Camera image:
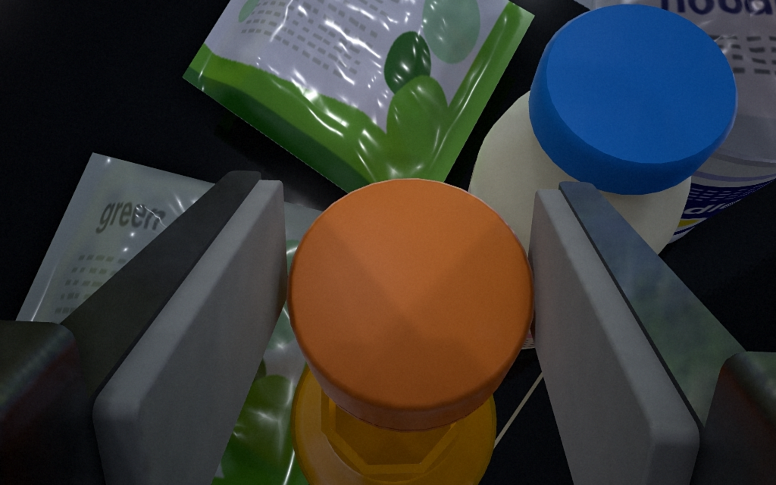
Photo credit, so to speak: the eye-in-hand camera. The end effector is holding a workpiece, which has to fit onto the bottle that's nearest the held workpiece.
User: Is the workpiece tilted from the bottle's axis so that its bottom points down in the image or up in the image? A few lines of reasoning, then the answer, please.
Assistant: Bottom at x=408, y=323
10 mm back along its center line: x=409, y=302
If it were straight, that would be at x=409, y=307
The difference has a component of 4.6 px up in the image
At about 7.04 px/mm, that's 4.6 / 7.04 = 0.7 mm
Its upper end leans asin(0.7 / 10) = 4° that way, so its bottom points down in the image
=> Down

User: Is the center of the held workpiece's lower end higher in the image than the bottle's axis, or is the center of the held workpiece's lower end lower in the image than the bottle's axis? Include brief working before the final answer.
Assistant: Bottom at x=408, y=323, bottle at x=391, y=398
Gap along the axis ≈ 20.4 mm
Pushed straight on, it lands at x=406, y=348
Its miss has a component of 49.7 px up in the image
Scale that way ≈ 5.61 px/mm
Offset = 49.7 / 5.61 = 8.9 mm
=> Higher
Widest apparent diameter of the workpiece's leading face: 213 px
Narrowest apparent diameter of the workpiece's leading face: 204 px
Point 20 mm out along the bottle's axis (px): x=390, y=382
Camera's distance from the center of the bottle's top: 11.8 cm
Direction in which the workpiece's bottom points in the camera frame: [0.02, 0.40, 0.92]
